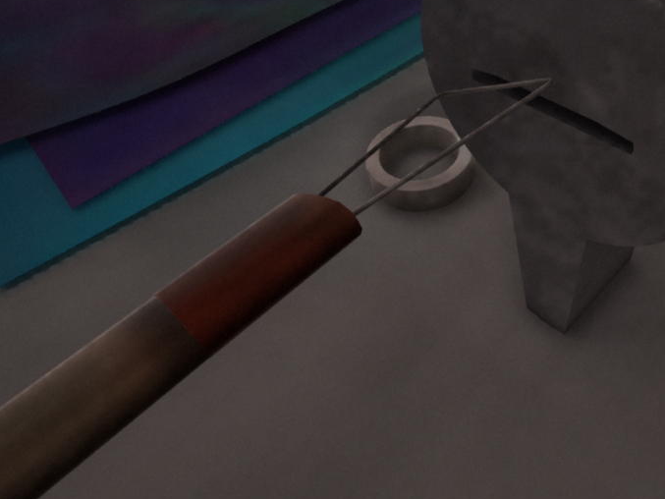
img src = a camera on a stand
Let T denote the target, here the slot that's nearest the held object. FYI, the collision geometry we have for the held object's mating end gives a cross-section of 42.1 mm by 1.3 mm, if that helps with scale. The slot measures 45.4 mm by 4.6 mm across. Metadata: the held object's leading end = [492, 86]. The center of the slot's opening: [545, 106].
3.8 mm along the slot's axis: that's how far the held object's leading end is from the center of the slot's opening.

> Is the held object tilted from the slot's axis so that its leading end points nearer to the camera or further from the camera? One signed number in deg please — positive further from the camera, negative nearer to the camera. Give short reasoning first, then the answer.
Leading end at [492, 86]
50 mm back along its center line: [325, 216]
If it were straight, that would be at [323, 215]
The difference has a component of 0.7 px nearer to the camera
At about 1.43 px/mm, that's 0.7 / 1.43 = 0.5 mm
Its back end leans asin(0.5 / 50) = 1° that way, so its leading end points further from the camera
Answer: 1
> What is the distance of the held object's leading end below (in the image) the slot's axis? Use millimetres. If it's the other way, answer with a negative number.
-11.1
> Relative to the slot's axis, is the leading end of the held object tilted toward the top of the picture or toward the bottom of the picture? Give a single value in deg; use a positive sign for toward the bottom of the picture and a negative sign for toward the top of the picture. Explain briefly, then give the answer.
Leading end at [492, 86]
50 mm back along its center line: [325, 216]
If it were straight, that would be at [323, 215]
The difference has a component of 2.0 px toward the bottom of the picture
At about 5.19 px/mm, that's 2.0 / 5.19 = 0.4 mm
Its back end leans asin(0.4 / 50) = 0° that way
Answer: 0
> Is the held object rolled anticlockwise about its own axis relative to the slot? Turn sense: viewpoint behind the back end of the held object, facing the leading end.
Yes
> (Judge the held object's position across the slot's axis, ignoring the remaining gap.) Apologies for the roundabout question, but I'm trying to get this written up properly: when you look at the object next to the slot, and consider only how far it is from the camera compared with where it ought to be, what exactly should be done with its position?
Move it closer to the camera
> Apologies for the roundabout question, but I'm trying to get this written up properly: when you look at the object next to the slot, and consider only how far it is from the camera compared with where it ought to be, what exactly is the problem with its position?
It's too far from the camera
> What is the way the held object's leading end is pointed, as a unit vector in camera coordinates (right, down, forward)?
[0.67, -0.57, 0.47]
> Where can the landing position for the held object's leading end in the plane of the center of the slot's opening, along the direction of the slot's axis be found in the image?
[503, 78]
